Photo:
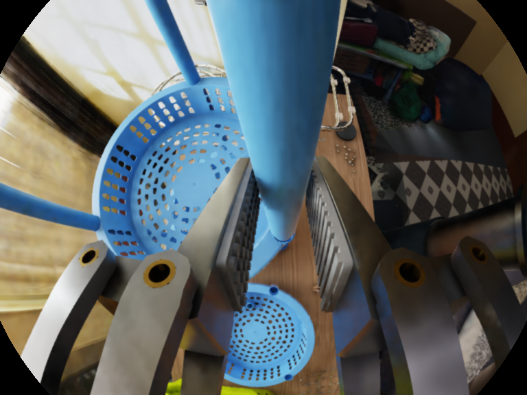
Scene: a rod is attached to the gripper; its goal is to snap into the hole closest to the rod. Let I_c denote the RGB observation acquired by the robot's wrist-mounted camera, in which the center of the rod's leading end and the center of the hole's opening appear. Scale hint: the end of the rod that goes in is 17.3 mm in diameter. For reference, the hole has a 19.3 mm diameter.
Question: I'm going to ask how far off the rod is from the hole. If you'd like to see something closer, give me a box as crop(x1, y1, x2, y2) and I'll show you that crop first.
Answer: crop(240, 190, 340, 290)
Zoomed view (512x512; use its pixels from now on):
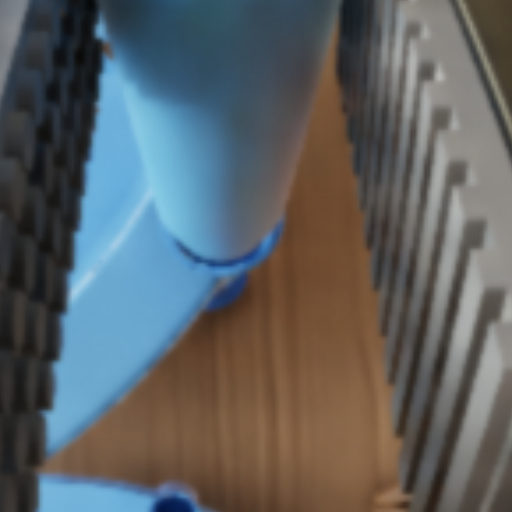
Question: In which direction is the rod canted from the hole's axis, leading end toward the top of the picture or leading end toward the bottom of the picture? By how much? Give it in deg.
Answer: 7° down
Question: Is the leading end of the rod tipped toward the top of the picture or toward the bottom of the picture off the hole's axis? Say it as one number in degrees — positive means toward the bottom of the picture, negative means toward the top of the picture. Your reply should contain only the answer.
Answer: 7
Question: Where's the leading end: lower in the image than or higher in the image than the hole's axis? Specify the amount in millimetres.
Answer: 0 mm
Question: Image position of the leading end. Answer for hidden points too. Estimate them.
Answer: [221, 214]
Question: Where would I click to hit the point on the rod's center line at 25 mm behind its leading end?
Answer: [221, 180]
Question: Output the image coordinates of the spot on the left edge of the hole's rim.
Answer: [166, 214]
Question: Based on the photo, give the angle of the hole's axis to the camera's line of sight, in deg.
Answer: 5
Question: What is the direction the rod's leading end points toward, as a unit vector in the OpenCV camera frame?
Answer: [0.09, 0.38, 0.92]
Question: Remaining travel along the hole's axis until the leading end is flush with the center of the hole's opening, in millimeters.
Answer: Hard to tell from nearly end-on: about 0 to 14 mm. A side view would help.
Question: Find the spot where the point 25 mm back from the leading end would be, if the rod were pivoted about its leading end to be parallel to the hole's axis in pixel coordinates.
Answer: [224, 200]
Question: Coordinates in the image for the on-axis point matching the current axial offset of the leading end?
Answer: [221, 212]
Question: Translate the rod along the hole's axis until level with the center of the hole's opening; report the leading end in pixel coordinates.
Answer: [220, 216]
